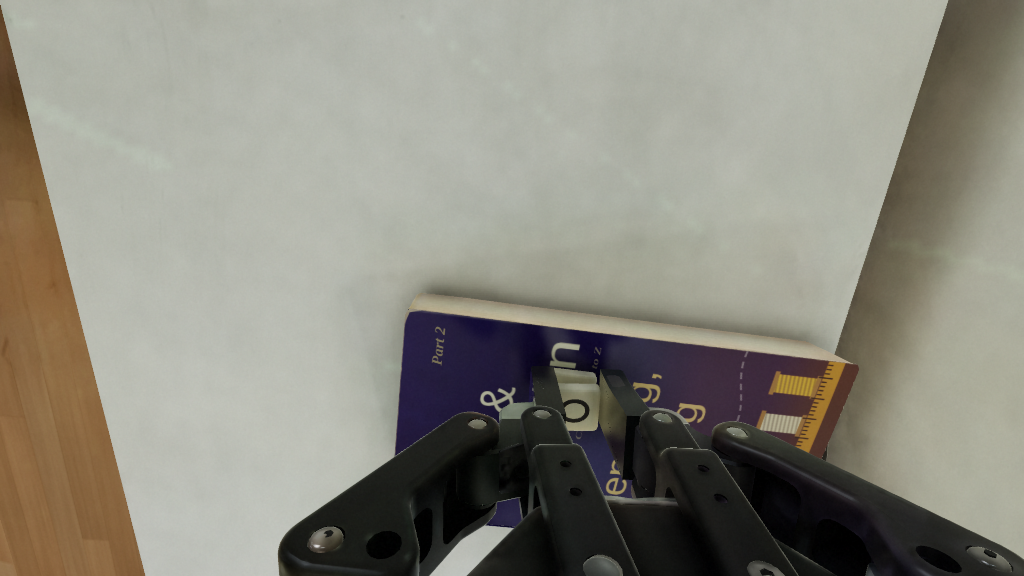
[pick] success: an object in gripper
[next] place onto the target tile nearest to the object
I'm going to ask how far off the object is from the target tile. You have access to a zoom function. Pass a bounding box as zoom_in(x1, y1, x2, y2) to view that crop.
zoom_in(510, 360, 610, 460)
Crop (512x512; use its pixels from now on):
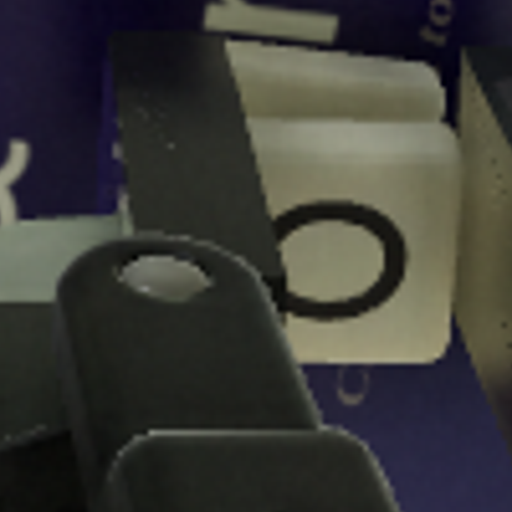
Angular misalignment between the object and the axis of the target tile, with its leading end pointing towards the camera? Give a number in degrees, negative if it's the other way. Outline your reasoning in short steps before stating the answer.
Leading end at (322, 226)
10 mm back along its center line: (340, 309)
If it were straight, that would be at (345, 304)
The difference has a component of 3.4 px farther from the camera
At about 11.77 px/mm, that's 3.4 / 11.77 = 0.3 mm
Its tail end leans asin(0.3 / 10) = 2° that way, so its leading end points closer to the camera
Answer: 2
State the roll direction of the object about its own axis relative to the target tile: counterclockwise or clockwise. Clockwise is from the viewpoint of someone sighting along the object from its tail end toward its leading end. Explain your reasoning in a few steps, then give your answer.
Across its leading end, its midline runs from (196, 225) to (447, 227)
Matched to the target tile, that would run from (198, 211) to (445, 242)
So it's rolled about 8° counterclockwise
Answer: counterclockwise
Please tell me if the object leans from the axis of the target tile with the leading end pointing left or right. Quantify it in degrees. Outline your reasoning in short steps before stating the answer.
Leading end at (322, 226)
10 mm back along its center line: (340, 309)
If it were straight, that would be at (345, 304)
The difference has a component of 5.9 px left
At about 13.84 px/mm, that's 5.9 / 13.84 = 0.4 mm
Its tail end leans asin(0.4 / 10) = 2° that way, so its leading end points right
Answer: right, 2°
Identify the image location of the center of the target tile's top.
(309, 183)
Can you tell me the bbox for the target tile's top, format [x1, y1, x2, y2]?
[169, 61, 453, 300]
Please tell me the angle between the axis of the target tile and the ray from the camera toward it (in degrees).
33°
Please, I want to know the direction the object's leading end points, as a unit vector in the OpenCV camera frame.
[0.00, -0.35, 0.94]
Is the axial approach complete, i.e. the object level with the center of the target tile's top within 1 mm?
no
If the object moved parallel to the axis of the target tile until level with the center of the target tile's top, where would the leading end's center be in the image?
(308, 181)
